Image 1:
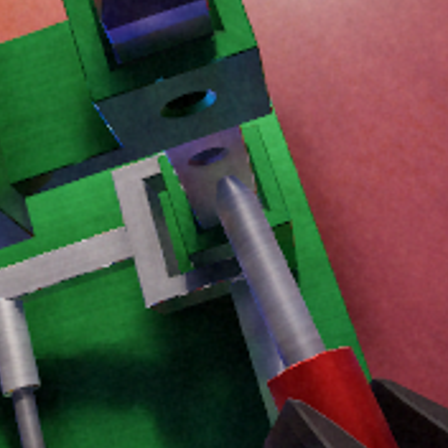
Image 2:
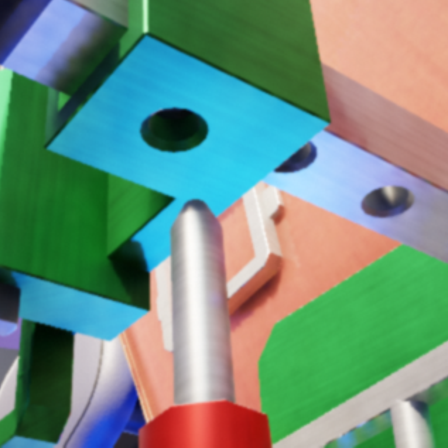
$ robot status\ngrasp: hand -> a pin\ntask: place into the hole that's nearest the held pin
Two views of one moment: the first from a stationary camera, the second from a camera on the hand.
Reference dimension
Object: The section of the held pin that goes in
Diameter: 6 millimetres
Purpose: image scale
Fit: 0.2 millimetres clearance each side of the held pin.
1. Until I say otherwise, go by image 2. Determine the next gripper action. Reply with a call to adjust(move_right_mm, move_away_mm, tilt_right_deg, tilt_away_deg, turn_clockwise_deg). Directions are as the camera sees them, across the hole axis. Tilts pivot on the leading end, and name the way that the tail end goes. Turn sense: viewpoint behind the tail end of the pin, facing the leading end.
adjust(-2.1, 0.6, 0, 7, 0)
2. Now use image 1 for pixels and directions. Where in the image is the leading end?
(225, 178)
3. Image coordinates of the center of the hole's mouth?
(187, 103)
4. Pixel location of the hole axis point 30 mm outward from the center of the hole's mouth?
(252, 298)
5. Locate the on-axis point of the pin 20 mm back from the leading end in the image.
(281, 305)
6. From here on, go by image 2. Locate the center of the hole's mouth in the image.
(174, 129)
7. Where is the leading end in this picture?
(195, 205)
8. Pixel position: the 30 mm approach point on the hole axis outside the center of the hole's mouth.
(183, 345)
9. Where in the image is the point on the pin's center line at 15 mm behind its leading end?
(200, 310)
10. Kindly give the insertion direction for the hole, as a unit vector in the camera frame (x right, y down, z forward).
[-0.07, -0.80, 0.59]
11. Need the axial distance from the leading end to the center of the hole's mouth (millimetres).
12.3
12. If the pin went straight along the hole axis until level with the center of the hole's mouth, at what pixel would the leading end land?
(190, 125)
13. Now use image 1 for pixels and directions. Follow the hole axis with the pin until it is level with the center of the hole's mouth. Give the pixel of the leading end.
(199, 102)
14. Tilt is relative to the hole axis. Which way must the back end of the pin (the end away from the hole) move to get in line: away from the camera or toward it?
Away from the camera
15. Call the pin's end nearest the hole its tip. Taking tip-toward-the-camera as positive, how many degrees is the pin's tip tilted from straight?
-4 degrees
